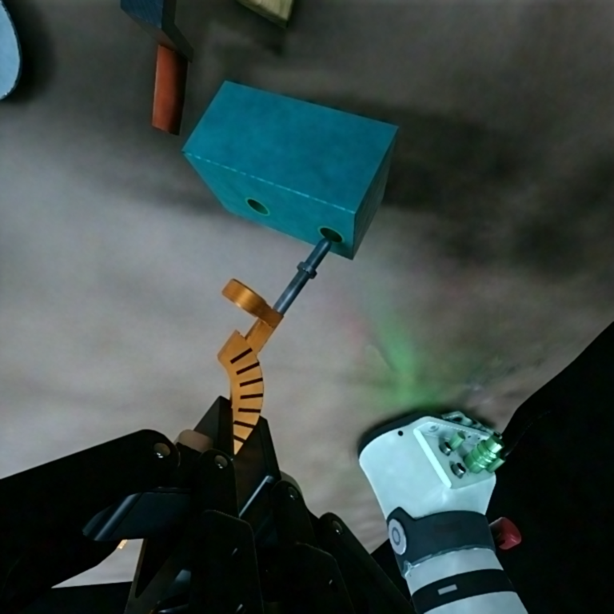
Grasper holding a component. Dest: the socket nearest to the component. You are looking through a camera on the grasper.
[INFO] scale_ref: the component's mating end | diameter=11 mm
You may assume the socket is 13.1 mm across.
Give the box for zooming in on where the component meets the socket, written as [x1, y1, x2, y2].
[260, 220, 360, 320]
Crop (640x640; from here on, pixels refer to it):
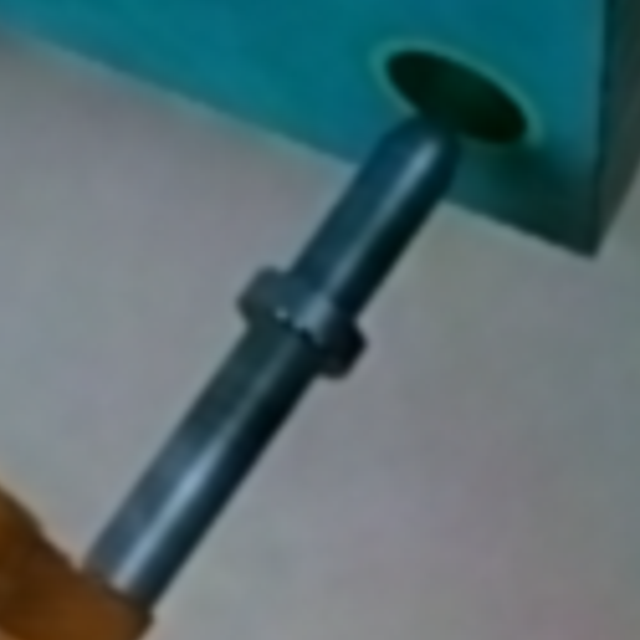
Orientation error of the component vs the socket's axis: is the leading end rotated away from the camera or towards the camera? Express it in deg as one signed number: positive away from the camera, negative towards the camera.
0
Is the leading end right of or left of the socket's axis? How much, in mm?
0 mm
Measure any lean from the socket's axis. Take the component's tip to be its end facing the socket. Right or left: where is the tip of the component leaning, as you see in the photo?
right
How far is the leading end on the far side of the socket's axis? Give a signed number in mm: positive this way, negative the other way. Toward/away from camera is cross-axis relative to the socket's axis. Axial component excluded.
0
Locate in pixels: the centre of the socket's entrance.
(455, 98)
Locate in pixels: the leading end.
(437, 132)
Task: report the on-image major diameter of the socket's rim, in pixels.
157
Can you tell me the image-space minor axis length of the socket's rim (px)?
65
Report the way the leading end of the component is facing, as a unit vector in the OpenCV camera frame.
[0.56, -0.81, 0.14]
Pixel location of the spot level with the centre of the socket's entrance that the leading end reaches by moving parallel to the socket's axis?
(454, 97)
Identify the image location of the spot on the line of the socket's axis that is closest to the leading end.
(438, 132)
